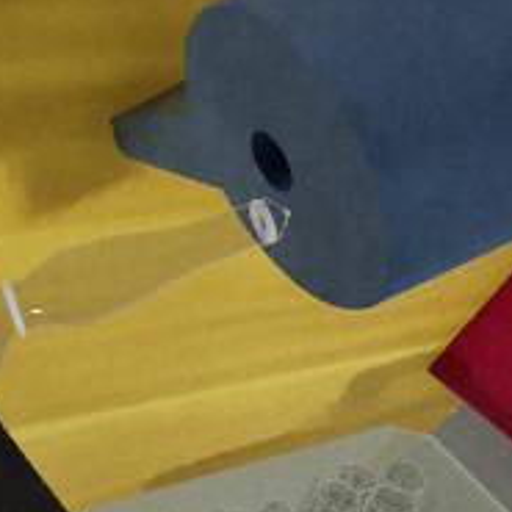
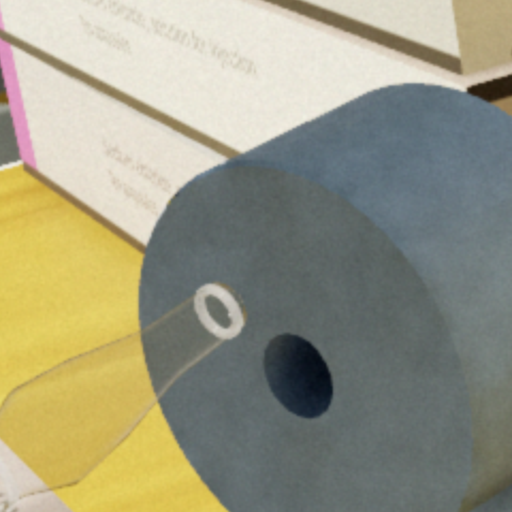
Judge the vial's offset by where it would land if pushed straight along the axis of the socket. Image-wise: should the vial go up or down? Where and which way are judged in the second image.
Down
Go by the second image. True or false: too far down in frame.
False
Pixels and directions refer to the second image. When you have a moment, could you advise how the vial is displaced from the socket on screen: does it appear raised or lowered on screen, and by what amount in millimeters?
Raised, 8.7 mm
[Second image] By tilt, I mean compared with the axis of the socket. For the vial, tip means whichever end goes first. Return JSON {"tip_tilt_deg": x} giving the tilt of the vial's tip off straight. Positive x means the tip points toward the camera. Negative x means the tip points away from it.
{"tip_tilt_deg": 5}
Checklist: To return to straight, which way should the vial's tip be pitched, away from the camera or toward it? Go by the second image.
The tip should be pitched 5° away from the camera.
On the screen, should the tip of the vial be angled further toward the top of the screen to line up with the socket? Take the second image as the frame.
No
